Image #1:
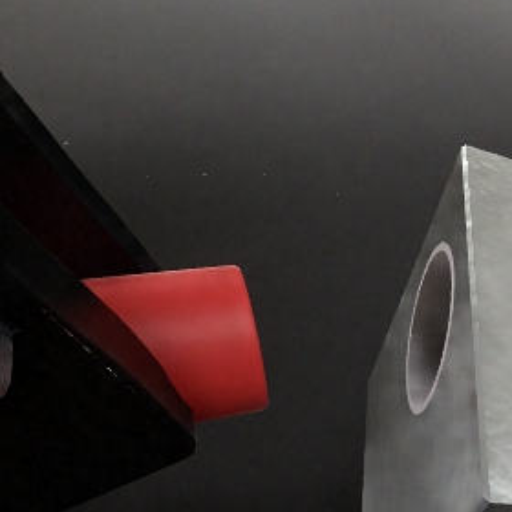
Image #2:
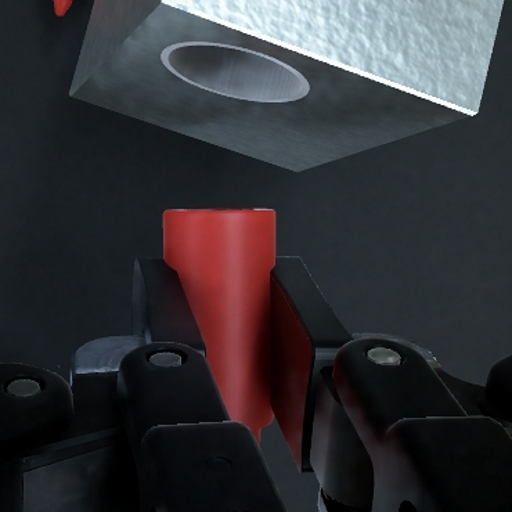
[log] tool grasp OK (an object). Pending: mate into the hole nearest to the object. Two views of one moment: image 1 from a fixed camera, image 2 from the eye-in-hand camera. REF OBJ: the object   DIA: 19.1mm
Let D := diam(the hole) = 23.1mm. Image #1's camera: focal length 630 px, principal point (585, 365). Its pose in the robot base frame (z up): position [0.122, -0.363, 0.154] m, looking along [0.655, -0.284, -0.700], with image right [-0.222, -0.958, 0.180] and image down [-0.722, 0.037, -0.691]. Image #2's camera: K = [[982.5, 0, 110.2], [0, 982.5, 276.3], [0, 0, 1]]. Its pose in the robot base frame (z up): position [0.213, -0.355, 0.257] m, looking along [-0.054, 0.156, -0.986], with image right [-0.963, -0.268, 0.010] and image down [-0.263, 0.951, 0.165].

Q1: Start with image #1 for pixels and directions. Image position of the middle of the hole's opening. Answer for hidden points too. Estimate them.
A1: (427, 328)
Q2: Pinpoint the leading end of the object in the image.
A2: (252, 338)
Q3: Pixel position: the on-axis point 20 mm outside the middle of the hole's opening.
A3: (279, 302)
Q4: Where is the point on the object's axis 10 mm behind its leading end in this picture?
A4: (162, 351)
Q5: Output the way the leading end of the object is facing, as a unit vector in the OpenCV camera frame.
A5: [0.84, -0.18, 0.51]
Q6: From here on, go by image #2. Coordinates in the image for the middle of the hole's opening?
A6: (234, 73)
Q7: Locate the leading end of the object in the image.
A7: (219, 209)
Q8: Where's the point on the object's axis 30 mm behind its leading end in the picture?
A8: (219, 383)
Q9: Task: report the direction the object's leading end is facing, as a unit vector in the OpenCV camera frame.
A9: [-0.01, -1.00, -0.09]
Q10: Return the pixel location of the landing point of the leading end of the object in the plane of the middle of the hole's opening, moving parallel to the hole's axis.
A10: (250, 85)
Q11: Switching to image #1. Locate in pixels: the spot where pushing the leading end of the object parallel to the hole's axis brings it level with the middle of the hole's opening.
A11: (422, 362)
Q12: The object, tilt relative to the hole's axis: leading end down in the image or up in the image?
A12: up
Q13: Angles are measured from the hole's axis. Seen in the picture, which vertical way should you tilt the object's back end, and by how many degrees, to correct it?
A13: Up, 18°
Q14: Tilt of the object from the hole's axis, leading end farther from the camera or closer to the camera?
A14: farther
